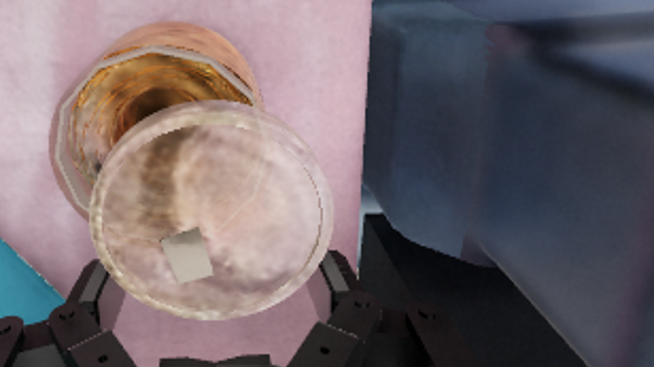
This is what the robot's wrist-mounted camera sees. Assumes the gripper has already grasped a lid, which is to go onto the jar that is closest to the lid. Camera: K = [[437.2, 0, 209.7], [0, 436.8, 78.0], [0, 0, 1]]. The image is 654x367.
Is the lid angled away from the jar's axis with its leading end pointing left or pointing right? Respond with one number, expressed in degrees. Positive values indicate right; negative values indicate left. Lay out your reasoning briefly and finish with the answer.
Leading end at [211, 207]
10 mm back along its center line: [211, 224]
If it were straight, that would be at [211, 223]
The difference has a component of 0.4 px right
At about 2.77 px/mm, that's 0.4 / 2.77 = 0.1 mm
Its back end leans asin(0.1 / 10) = 1° that way, so its leading end points left
Answer: -1
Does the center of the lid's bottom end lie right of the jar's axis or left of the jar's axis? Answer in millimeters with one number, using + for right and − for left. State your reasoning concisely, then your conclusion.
Leading end at [211, 207], jar at [161, 153]
Gap along the axis ≈ 3.3 mm
Pushed straight on, it lands at [211, 203]
Its miss has a component of 54.8 px right
Scale that way ≈ 2.61 px/mm
Offset = 54.8 / 2.61 = 21.0 mm
Answer: +21.0
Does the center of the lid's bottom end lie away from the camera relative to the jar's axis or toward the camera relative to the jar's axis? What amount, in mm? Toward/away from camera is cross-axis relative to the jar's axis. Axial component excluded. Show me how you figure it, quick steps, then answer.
Leading end at [211, 207], jar at [161, 153]
Gap along the axis ≈ 3.3 mm
Pushed straight on, it lands at [211, 203]
Its miss has a component of 44.6 px away from the camera
Scale that way ≈ 2.32 px/mm
Offset = 44.6 / 2.32 = 19.2 mm
Answer: away, 19.2 mm
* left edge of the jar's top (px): [54, 142]
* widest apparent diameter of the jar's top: 213 px
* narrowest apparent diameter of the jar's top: 191 px
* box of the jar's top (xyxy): [55, 50, 267, 242]
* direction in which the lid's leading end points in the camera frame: [-0.01, -0.30, 0.95]
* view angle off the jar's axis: 27°
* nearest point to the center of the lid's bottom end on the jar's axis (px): [160, 157]
